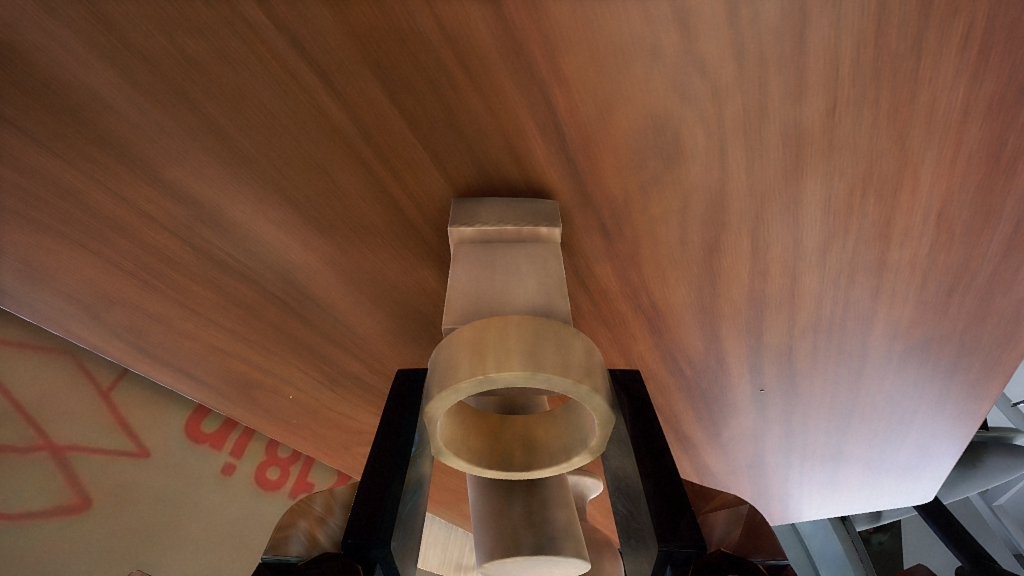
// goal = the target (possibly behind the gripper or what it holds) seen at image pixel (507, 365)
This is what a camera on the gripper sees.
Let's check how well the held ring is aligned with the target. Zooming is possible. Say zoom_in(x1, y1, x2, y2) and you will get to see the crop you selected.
zoom_in(340, 240, 650, 550)
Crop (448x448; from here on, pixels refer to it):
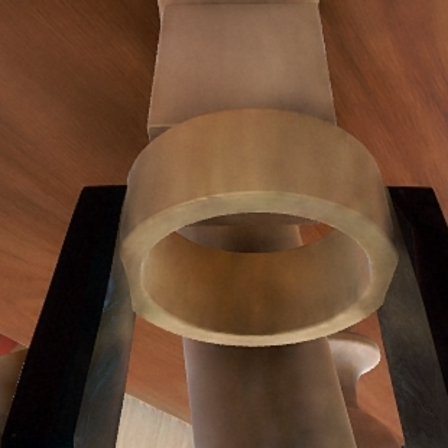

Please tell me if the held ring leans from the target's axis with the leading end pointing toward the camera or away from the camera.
away

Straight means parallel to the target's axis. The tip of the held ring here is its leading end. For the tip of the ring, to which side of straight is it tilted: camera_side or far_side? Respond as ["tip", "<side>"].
["tip", "far_side"]

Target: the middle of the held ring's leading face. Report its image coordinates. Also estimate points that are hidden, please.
(254, 194)

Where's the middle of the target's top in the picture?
(242, 181)

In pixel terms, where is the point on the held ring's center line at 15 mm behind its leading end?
(256, 281)

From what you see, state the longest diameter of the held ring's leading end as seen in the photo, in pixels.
254 px

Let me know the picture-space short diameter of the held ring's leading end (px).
158 px

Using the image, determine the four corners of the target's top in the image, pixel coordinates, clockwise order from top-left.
(144, 127), (338, 124), (322, 225), (164, 229)

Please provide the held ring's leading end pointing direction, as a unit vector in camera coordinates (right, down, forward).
[-0.01, -0.66, 0.76]

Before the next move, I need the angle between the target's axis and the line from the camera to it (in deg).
56°

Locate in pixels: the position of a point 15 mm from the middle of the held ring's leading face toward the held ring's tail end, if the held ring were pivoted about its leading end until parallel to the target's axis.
(257, 284)

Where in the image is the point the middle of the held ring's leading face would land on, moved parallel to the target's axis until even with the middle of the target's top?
(254, 181)
